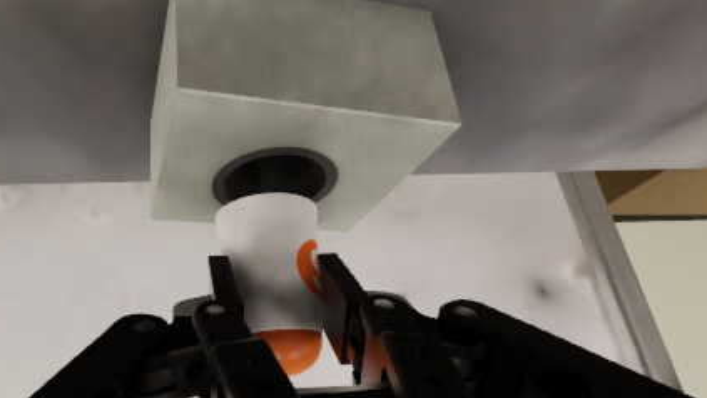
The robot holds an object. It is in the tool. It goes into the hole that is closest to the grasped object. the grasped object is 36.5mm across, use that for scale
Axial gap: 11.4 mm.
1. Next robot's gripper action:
Swing the object's rear end 4 deg closer to the camera, pivoting on its leading end. Shift the object 0.41 cm right and 0.16 cm closer to the camera. Then push it straight in.
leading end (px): (265, 216)
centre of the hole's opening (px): (274, 185)
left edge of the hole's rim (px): (223, 191)
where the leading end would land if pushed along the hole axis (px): (263, 188)
